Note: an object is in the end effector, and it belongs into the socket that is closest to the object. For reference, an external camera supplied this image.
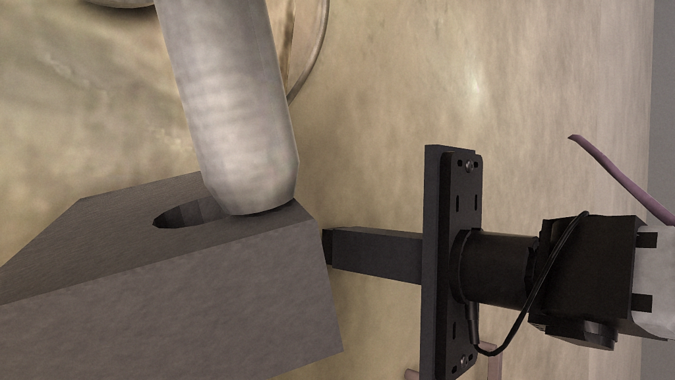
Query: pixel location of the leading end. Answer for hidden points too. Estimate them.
[259, 202]

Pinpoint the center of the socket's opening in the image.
[208, 208]

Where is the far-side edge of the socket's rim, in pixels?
[207, 196]

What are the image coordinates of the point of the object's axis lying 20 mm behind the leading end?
[240, 124]

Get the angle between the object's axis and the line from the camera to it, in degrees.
75

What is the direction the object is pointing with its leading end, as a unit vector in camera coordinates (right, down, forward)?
[0.18, 0.95, 0.26]

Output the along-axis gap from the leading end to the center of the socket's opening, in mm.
1

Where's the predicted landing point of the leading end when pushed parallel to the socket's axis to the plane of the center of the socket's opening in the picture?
[261, 206]

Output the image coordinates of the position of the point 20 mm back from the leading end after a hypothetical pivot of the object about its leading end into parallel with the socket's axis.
[241, 123]

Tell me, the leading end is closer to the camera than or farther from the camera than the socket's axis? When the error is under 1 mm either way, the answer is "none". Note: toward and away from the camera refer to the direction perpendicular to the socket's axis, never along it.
closer
